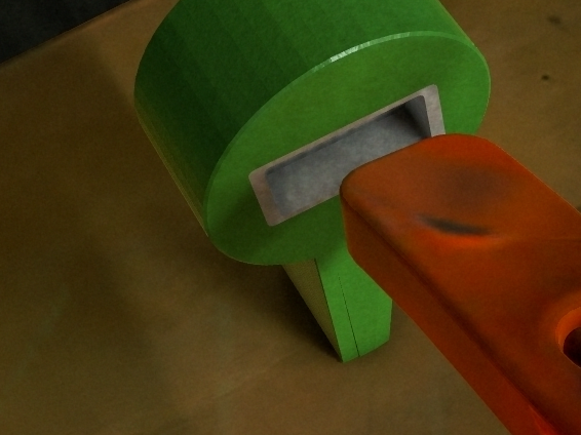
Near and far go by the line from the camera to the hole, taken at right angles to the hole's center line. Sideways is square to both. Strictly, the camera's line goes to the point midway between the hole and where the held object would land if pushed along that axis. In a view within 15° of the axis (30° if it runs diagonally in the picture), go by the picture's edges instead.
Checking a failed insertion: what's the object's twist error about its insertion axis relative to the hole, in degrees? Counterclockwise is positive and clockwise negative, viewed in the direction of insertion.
-10°

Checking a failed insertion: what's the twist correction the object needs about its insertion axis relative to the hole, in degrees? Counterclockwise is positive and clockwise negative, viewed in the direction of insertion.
10°

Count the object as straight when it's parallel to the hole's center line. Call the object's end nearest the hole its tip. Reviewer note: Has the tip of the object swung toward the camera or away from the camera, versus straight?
The tip has swung 11° away from the camera.

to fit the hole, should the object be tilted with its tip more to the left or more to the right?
right

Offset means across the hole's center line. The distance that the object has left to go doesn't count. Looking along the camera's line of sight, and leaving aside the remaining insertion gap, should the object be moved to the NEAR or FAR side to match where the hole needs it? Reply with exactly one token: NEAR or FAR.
FAR

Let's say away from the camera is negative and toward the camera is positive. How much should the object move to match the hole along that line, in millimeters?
-8.7 mm

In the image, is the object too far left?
No
